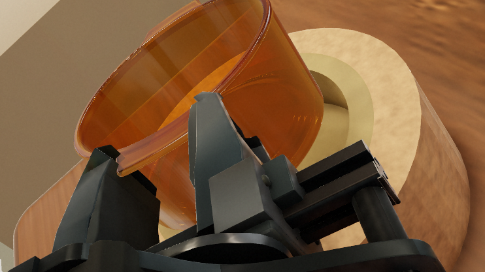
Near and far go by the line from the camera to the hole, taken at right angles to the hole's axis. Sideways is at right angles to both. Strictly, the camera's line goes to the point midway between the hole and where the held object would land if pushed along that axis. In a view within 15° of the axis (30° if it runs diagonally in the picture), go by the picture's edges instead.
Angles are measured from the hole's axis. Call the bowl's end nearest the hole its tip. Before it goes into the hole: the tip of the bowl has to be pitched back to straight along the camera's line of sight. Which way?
Away from the lens

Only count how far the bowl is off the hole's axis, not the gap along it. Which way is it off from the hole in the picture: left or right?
Left

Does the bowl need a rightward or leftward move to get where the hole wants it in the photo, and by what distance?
Rightward, 5.6 mm

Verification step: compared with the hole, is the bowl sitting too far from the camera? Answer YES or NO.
NO

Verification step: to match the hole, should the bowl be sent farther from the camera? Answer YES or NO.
YES
